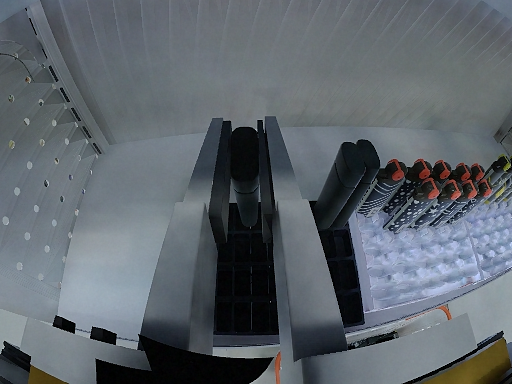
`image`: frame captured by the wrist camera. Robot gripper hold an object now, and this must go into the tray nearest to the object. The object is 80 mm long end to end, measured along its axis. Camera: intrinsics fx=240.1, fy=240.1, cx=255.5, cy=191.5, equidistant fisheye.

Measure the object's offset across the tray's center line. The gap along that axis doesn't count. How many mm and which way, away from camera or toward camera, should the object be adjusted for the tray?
3.1 mm away from the camera.
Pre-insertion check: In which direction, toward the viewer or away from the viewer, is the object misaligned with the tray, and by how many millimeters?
Toward the viewer, 3.1 mm
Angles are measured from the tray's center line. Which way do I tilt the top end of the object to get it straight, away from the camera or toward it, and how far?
Away from the camera, 14 degrees
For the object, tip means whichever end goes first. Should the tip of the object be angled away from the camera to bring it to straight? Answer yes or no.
no
